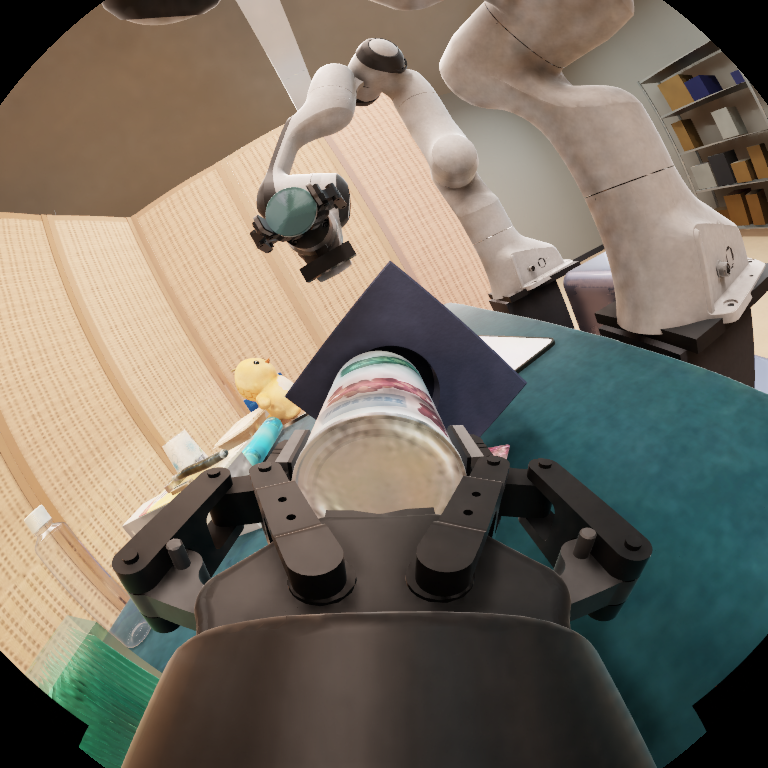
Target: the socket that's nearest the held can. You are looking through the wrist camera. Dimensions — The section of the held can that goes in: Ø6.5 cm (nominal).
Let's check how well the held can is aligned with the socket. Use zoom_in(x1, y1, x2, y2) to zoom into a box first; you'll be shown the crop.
zoom_in(230, 340, 480, 590)
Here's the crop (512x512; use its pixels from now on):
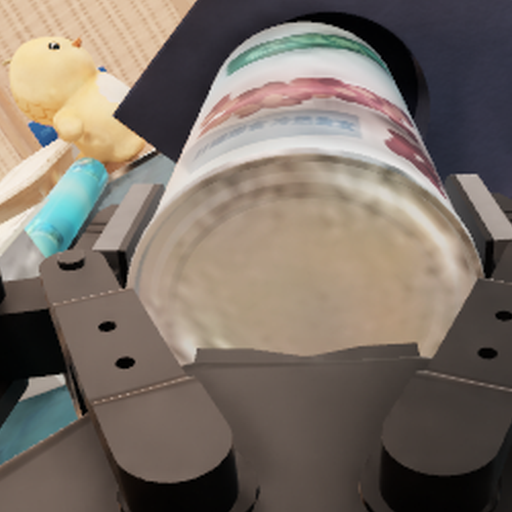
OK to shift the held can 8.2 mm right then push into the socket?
Yes. It's already straight, so go ahead.
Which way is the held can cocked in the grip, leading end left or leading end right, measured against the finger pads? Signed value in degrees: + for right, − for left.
0
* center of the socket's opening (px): [328, 114]
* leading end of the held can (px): [304, 117]
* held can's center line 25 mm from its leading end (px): [305, 143]
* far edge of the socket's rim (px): [338, 207]
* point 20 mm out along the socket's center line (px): [331, 133]
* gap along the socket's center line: 0.9 mm
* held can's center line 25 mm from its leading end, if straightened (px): [305, 142]
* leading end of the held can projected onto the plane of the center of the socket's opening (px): [304, 116]
